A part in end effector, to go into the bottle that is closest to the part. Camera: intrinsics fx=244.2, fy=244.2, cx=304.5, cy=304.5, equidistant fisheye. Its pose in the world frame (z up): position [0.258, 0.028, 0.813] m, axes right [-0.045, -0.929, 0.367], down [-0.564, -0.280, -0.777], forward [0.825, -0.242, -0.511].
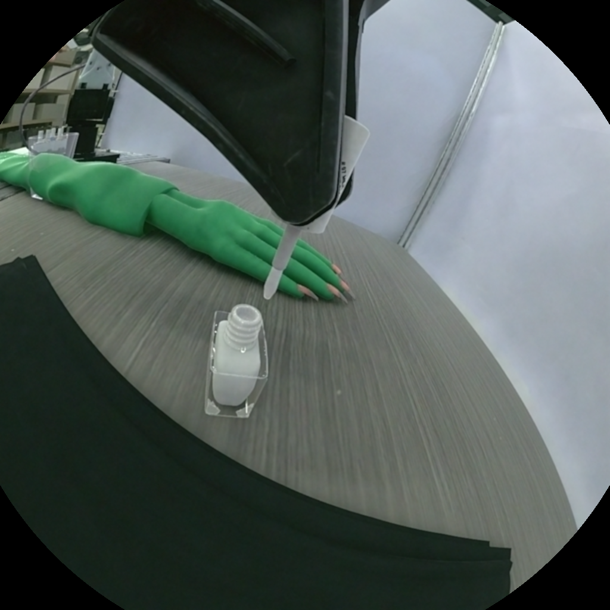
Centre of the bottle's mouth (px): (247, 313)
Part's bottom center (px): (266, 296)
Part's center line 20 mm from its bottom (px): (288, 242)
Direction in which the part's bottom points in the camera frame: [-0.38, 0.76, 0.52]
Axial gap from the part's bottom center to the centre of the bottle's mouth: 7.0 mm
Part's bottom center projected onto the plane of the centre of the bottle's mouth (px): (261, 313)
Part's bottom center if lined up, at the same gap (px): (252, 296)
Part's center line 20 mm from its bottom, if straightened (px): (287, 241)
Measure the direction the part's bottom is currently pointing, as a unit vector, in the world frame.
[0.02, 0.01, -1.00]
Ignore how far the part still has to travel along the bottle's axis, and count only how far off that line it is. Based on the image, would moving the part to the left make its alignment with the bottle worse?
No
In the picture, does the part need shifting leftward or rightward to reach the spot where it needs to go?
It needs shifting leftward.
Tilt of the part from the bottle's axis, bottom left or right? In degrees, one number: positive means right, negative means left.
-1
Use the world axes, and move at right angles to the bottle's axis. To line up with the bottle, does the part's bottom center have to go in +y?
Yes
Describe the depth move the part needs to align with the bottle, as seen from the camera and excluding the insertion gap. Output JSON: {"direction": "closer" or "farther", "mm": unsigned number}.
{"direction": "closer", "mm": 2.5}
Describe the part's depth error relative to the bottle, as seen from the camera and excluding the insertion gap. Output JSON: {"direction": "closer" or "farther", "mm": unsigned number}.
{"direction": "farther", "mm": 2.5}
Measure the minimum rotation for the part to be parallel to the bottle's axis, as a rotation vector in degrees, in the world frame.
[-1, 1, 0]
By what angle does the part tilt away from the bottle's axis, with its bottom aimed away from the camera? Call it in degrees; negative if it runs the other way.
1
